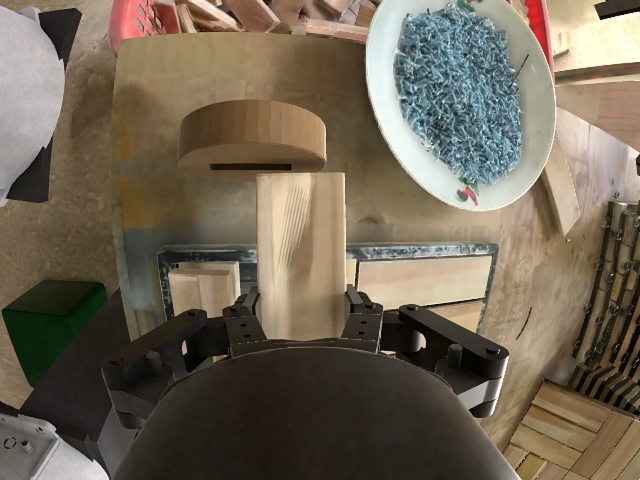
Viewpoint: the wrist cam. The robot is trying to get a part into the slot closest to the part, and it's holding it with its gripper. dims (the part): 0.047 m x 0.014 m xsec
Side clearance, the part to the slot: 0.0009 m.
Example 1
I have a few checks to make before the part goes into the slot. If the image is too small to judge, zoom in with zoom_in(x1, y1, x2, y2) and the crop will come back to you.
zoom_in(110, 130, 400, 420)
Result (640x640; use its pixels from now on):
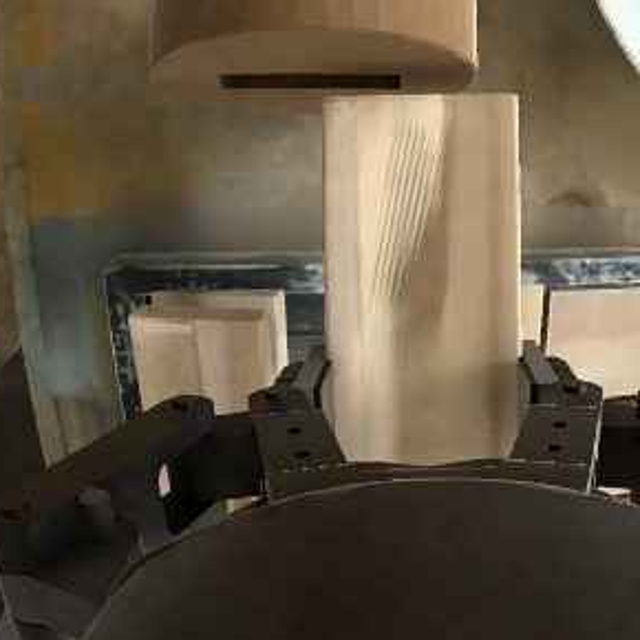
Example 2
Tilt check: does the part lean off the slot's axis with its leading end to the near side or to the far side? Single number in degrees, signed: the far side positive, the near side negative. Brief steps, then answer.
If it were straight, the part would be seen about 77° from end-on
It's seen about 79° from end-on
Its rear end leans 79 - 77 = 2° to the far side, so its leading end points to the near side
Final answer: -2
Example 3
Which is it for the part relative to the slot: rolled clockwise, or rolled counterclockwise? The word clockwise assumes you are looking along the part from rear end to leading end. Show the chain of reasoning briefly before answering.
Across its leading end, its midline runs from x=326, y=101 to x=514, y=98
Matched to the slot, that would run from x=324, y=98 to x=511, y=102
So it's rolled about 10° counterclockwise
Final answer: counterclockwise
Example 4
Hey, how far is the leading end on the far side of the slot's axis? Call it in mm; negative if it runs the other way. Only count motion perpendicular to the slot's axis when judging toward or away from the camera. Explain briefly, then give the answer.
Leading end at x=420, y=99, slot at x=312, y=81
Gap along the axis ≈ 7.4 mm
Pushed straight in, it lands at x=420, y=70
Its miss has a component of 10.5 px to the near side
Scale that way ≈ 1.01 px/mm
Offset = 10.5 / 1.01 = 10.4 mm
Final answer: -10.4
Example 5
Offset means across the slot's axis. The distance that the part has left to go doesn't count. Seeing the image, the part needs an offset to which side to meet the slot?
The left
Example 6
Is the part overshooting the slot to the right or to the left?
right
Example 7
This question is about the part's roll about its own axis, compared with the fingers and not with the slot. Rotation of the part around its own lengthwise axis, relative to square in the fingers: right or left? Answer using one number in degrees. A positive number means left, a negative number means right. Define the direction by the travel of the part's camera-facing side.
+1
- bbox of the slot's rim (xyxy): [216, 74, 408, 89]
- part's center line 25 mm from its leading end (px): x=421, y=200
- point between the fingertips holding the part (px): x=424, y=384
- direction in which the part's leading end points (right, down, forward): [-0.02, -1.00, -0.01]
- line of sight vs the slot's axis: 75 degrees
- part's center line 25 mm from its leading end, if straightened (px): x=421, y=199
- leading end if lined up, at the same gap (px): x=311, y=108
